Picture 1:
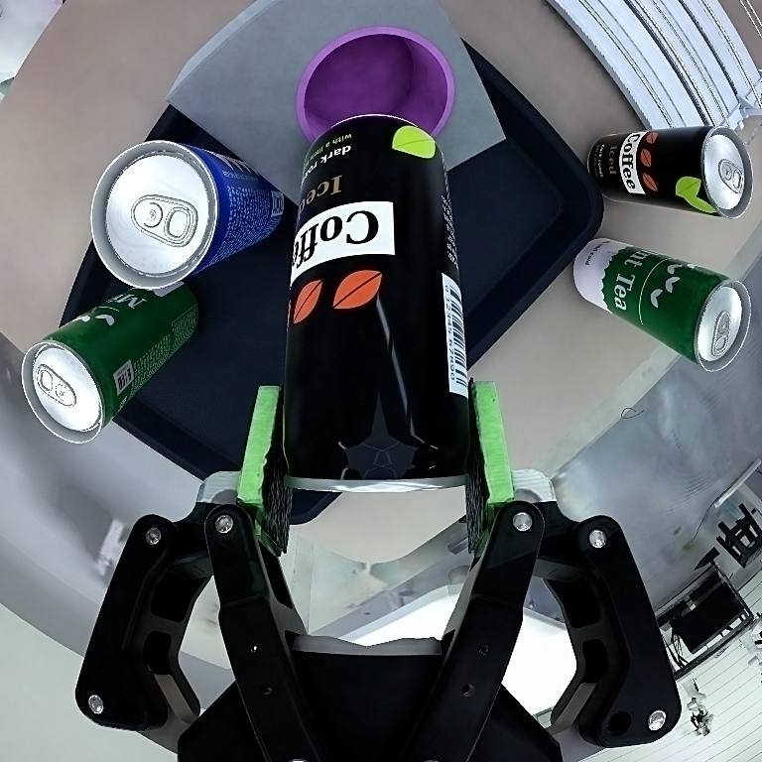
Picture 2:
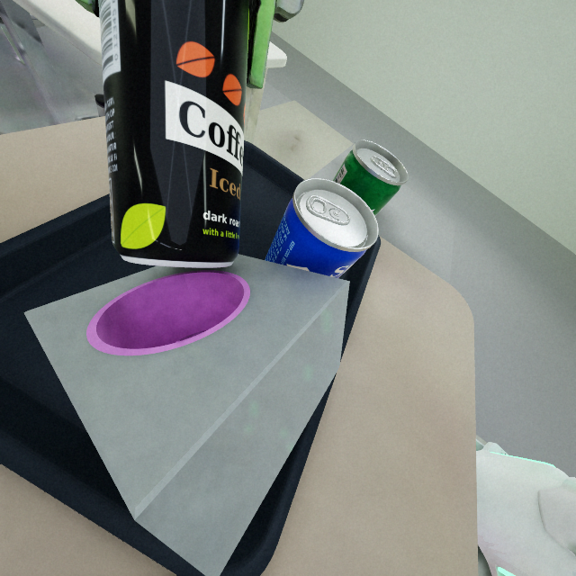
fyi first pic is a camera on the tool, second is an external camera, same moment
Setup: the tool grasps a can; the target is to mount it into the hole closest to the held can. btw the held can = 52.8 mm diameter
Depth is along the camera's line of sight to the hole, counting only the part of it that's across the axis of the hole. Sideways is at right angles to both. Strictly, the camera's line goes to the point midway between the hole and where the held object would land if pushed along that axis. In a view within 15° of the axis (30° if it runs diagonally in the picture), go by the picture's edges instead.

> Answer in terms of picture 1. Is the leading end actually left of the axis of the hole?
yes

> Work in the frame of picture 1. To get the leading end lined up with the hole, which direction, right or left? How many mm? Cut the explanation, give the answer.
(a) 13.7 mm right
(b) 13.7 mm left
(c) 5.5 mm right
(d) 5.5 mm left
a

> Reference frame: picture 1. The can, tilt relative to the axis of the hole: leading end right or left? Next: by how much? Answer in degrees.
right, 20.1 degrees

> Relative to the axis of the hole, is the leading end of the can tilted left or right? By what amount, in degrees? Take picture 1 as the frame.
right, 20.1 degrees

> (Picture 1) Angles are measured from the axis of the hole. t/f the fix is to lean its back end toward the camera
true

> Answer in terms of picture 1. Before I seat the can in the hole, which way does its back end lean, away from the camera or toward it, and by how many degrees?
Away from the camera, by 6.5 degrees.

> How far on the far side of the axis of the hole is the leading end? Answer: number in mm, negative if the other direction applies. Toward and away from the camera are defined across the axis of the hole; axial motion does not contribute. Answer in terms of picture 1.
16.6
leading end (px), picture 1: [374, 158]
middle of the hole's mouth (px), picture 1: [378, 101]
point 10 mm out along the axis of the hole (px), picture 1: [386, 110]
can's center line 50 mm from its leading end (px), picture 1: [375, 267]
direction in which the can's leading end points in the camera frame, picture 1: [-0.01, -0.98, 0.21]
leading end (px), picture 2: [183, 262]
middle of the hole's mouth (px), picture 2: [178, 300]
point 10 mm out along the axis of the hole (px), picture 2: [170, 279]
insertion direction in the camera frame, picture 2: [0.04, 0.87, 0.49]
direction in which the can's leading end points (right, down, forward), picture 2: [-0.09, 0.98, 0.17]
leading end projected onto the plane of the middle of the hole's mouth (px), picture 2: [187, 278]
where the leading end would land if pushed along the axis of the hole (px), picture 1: [369, 148]
